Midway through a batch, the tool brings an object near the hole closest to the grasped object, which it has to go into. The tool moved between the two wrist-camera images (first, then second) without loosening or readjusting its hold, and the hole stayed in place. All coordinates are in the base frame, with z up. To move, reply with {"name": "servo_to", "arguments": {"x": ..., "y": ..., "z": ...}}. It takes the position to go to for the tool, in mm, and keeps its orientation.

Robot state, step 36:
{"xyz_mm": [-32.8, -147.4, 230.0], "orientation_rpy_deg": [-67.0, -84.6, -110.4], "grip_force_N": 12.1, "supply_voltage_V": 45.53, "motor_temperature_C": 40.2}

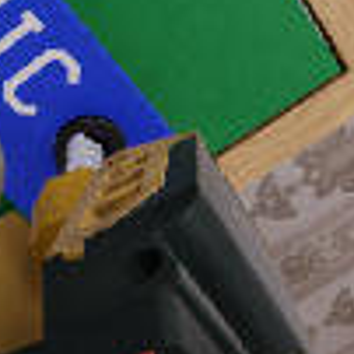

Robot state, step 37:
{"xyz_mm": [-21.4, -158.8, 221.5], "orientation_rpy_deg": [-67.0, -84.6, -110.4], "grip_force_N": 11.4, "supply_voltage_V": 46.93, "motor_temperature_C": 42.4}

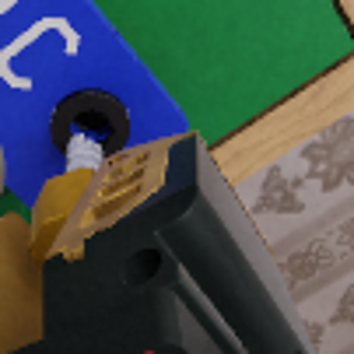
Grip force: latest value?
11.4 N
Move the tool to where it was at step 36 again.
{"name": "servo_to", "arguments": {"x": -32.8, "y": -147.4, "z": 230.0}}
